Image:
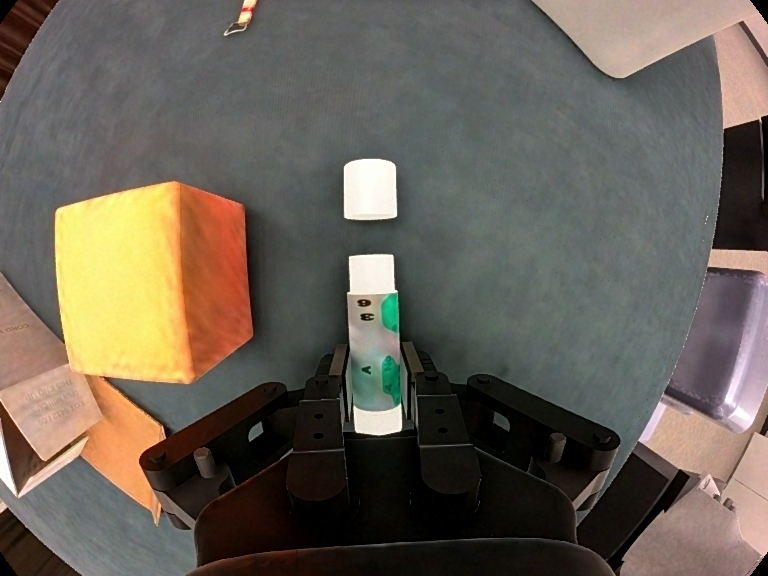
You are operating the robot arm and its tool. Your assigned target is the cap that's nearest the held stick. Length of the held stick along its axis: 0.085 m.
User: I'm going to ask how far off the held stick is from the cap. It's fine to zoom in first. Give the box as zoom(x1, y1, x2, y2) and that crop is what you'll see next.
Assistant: zoom(200, 130, 500, 430)
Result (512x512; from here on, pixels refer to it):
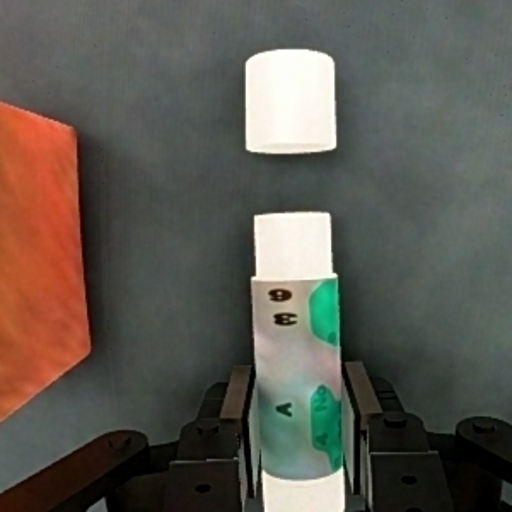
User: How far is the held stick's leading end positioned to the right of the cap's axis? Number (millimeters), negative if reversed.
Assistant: -0.2
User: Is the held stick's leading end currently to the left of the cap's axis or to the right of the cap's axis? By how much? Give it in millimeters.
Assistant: Left, 0.2 mm
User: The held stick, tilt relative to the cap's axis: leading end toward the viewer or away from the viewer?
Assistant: Away
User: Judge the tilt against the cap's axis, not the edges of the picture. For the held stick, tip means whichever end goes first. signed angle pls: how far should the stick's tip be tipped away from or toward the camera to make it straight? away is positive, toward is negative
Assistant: -4°
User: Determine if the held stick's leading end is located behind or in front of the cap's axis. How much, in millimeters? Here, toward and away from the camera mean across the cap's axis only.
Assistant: Unclear from this view: somewhere between 6.0 mm in front and 10.0 mm behind. I'd look again from closer, or from another side.
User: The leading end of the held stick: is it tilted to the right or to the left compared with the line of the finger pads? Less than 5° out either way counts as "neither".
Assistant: neither
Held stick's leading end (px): (292, 215)
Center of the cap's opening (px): (291, 148)
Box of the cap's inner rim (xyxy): [252, 143, 330, 152]
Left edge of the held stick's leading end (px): (254, 216)
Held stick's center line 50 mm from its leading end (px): (299, 397)
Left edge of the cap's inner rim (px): (252, 149)
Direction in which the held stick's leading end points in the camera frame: [-0.04, -1.00, -0.04]
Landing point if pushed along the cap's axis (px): (290, 149)
